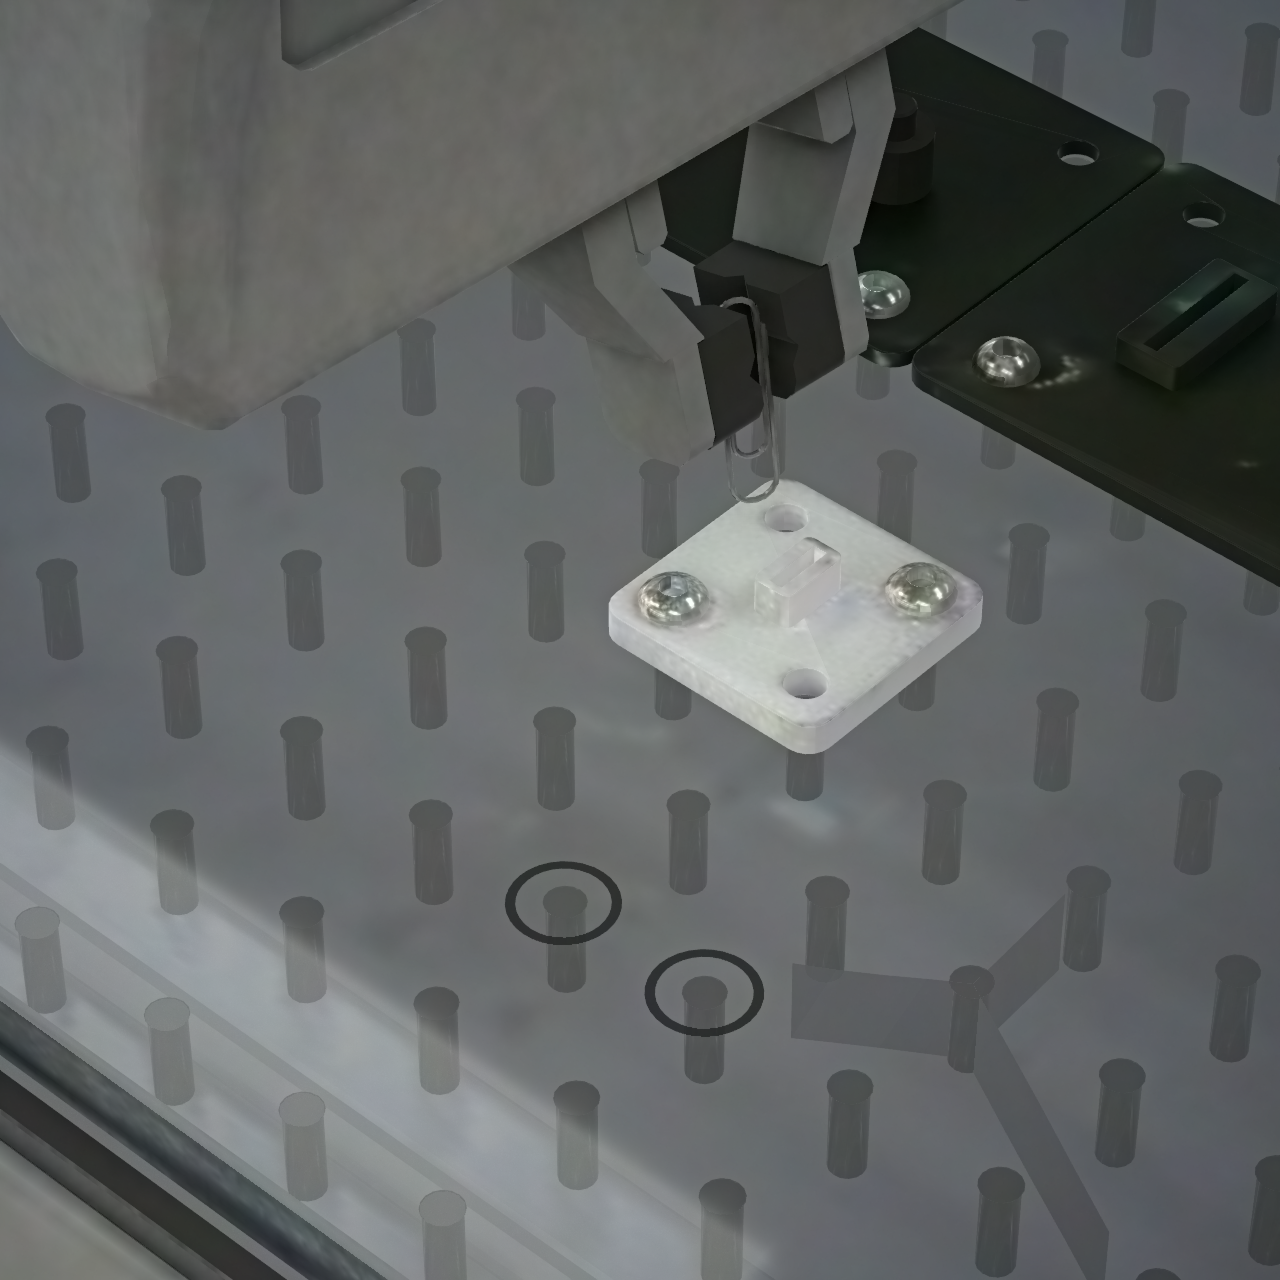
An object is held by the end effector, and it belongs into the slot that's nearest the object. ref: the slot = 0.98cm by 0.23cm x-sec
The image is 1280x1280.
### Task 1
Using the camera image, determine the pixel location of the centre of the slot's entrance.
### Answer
(798, 565)
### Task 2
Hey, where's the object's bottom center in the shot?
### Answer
(756, 502)
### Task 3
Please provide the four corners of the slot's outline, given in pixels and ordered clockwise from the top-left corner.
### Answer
(769, 579), (814, 545), (826, 552), (781, 586)
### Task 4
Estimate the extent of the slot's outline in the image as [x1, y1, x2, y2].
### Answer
[769, 545, 826, 586]
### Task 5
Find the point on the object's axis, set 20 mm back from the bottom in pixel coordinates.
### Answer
(745, 385)
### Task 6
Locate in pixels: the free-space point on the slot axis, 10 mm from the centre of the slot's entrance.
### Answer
(799, 512)
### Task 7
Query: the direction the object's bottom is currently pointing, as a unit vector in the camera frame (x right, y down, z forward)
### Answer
[0.09, 0.79, 0.60]
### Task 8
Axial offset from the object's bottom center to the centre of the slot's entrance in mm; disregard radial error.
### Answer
6 mm
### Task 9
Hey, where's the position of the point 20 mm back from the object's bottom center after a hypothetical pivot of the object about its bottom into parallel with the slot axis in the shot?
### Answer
(758, 392)
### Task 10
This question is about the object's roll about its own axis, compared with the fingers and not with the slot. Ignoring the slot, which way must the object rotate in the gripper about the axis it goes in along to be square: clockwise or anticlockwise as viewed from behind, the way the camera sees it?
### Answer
anticlockwise
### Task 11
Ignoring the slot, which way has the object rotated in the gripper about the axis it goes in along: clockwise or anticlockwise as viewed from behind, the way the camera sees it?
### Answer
clockwise
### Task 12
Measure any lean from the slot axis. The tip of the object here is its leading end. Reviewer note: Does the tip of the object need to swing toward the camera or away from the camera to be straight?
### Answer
The tip needs to swing 5° away from the camera.
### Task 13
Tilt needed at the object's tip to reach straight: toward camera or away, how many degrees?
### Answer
Away, 5°
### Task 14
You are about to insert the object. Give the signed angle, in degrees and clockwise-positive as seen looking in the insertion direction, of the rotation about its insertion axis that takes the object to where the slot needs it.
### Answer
-30°
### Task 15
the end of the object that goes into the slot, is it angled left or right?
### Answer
right
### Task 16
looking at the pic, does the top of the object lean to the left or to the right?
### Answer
left
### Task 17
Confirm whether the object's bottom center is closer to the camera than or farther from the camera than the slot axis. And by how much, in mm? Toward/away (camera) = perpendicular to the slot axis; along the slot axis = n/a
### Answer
7 mm farther
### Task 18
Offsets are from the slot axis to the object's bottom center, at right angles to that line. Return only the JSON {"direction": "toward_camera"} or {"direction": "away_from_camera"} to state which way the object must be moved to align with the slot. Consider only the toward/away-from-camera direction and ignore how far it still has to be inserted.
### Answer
{"direction": "toward_camera"}
